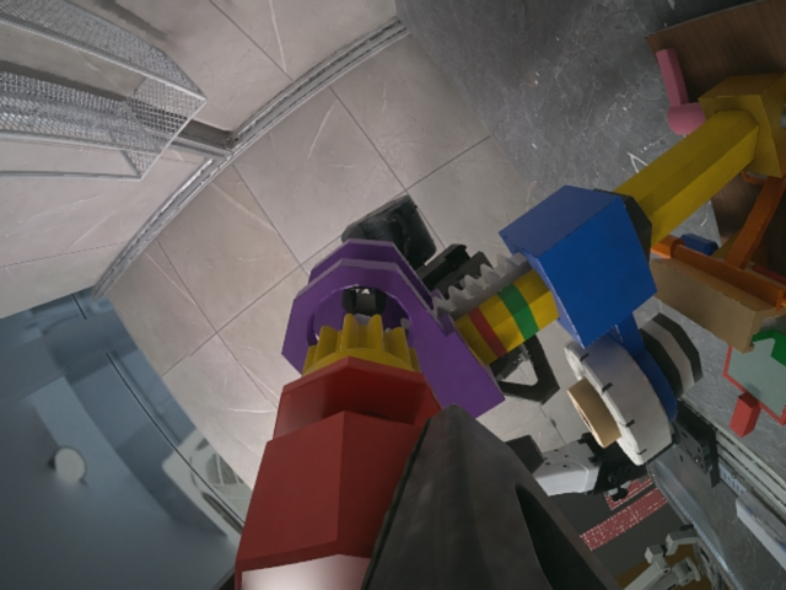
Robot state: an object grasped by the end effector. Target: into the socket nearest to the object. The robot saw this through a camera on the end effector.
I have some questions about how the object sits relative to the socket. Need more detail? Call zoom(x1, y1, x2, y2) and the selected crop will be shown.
zoom(300, 290, 440, 430)
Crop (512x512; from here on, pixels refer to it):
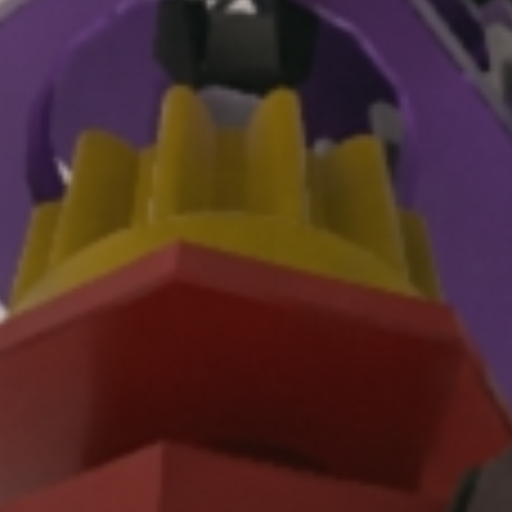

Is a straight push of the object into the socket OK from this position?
No. Roll the object 23 deg counterclockwise, as seen from its back end. Then guide it straight in.

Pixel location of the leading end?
(231, 115)

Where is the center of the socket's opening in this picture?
(235, 36)

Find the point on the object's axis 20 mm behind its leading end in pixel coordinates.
(228, 240)

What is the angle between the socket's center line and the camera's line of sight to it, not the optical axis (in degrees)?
21 deg

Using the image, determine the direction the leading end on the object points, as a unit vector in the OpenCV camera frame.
[-0.06, -0.37, 0.93]

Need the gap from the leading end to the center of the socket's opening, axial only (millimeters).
17.3 mm

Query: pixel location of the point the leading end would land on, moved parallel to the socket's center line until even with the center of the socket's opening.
(239, 40)

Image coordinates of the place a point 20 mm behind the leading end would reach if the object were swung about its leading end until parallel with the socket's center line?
(219, 232)

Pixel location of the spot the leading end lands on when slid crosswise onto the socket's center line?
(227, 110)
